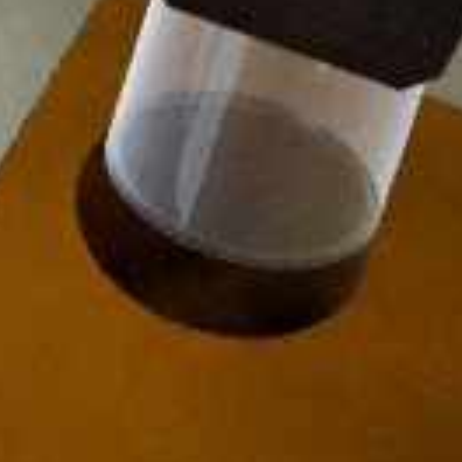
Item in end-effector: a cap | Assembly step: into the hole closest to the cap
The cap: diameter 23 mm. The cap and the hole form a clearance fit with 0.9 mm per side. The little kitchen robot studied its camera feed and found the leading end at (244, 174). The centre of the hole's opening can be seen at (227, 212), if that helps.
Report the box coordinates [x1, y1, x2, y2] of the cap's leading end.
[105, 91, 379, 268]
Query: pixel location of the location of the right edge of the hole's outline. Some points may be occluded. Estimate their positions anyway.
(371, 261)
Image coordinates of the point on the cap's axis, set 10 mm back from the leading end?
(277, 74)
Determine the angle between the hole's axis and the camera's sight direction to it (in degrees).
43
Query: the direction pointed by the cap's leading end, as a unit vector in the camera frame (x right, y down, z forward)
[-0.29, 0.85, 0.43]
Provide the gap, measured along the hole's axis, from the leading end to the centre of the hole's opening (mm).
2.3
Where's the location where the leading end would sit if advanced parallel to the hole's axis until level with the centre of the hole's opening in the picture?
(238, 193)
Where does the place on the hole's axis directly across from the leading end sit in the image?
(233, 193)
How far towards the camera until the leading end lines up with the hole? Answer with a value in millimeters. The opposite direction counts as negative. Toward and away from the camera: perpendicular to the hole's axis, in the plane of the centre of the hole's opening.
2.4
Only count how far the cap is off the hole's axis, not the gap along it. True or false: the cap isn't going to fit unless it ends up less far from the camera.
True
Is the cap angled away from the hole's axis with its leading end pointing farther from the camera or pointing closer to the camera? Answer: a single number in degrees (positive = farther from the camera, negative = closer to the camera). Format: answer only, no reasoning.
-11
